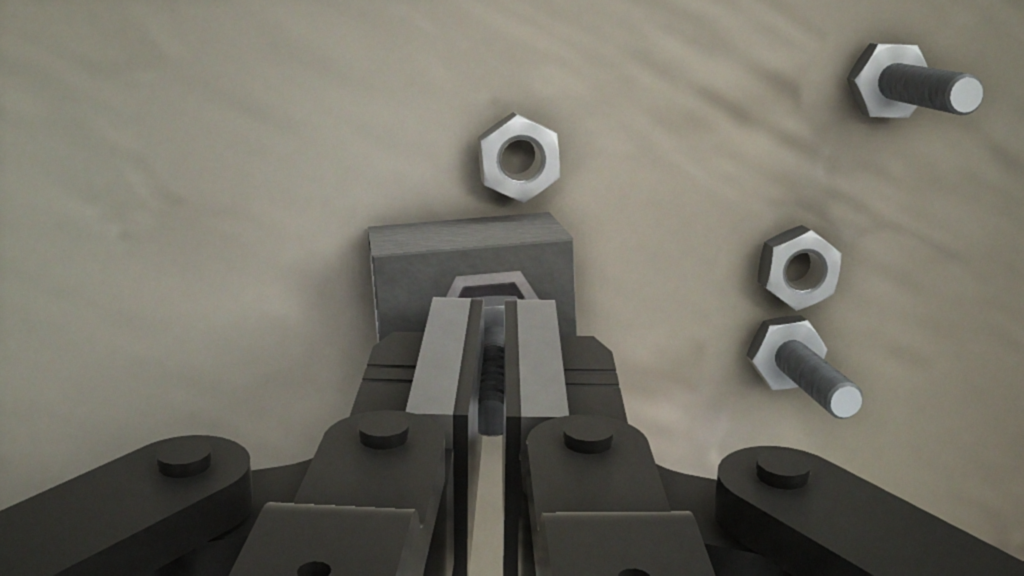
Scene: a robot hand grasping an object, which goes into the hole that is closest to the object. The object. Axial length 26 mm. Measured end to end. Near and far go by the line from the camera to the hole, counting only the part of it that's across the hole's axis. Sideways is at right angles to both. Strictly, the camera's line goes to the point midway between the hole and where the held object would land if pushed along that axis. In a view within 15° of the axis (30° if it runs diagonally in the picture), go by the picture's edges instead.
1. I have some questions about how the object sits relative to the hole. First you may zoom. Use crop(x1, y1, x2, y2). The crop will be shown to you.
crop(380, 280, 580, 480)
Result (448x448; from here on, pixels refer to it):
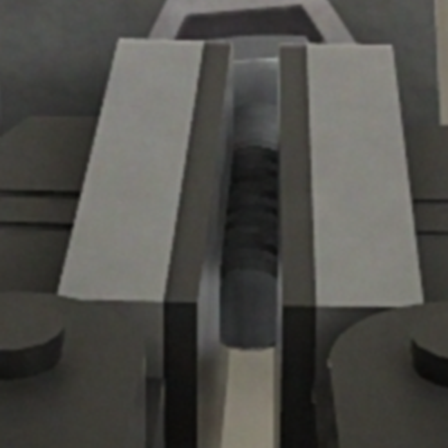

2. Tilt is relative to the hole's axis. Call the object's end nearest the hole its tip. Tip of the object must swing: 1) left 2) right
1

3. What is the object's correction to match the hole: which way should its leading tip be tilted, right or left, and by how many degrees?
Left, 10.7 degrees

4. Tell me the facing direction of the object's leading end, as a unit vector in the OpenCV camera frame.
[0.01, -0.37, 0.93]

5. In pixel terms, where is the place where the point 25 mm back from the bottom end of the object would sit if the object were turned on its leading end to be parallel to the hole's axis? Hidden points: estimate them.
(317, 247)

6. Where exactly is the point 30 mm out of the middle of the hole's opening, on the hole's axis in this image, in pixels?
(320, 264)

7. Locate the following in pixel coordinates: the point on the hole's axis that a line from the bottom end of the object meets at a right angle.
(254, 117)

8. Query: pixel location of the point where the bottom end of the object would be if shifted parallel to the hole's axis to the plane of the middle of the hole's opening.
(253, 107)

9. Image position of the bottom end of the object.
(258, 117)

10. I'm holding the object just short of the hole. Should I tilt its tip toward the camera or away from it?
Away from the camera.

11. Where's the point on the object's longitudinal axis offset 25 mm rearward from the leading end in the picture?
(250, 296)
